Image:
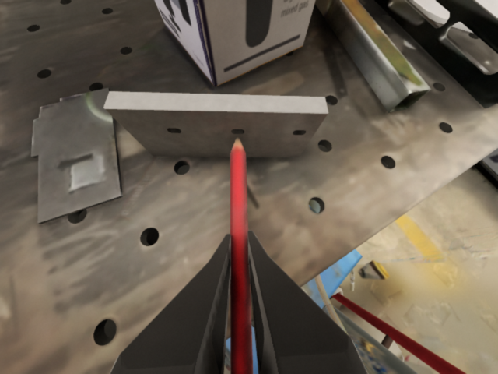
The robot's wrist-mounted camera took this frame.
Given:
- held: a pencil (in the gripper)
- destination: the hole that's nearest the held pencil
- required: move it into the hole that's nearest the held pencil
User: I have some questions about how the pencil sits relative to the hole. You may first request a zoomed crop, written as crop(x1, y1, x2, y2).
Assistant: crop(200, 100, 300, 200)
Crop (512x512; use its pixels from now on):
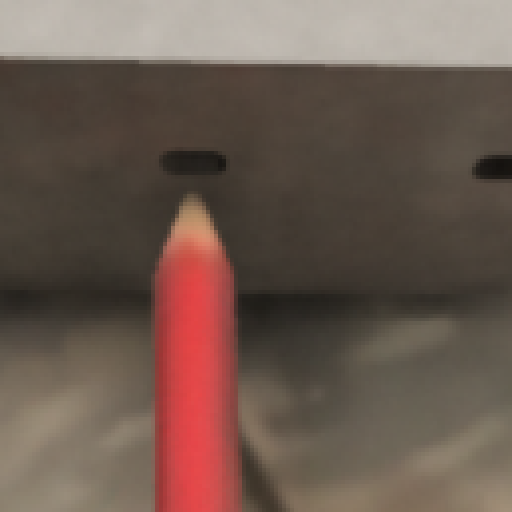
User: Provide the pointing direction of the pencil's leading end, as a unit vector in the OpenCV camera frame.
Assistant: [-0.04, -0.96, 0.29]
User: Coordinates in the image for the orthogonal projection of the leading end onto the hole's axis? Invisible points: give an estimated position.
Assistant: (193, 178)
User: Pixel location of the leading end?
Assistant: (192, 195)
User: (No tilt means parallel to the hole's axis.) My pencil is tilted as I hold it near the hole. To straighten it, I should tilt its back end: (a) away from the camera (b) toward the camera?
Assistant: b
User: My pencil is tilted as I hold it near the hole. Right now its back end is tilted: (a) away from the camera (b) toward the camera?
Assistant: a
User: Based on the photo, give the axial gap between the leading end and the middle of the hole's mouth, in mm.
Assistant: 3 mm
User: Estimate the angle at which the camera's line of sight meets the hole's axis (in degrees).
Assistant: 52 degrees
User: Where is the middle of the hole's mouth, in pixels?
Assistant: (193, 162)
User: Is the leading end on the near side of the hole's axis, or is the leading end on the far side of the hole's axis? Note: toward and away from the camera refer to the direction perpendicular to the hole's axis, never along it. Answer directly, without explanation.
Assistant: Far side
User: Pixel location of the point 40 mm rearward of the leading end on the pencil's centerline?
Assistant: (197, 424)
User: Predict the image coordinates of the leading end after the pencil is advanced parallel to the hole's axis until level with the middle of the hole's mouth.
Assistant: (193, 180)
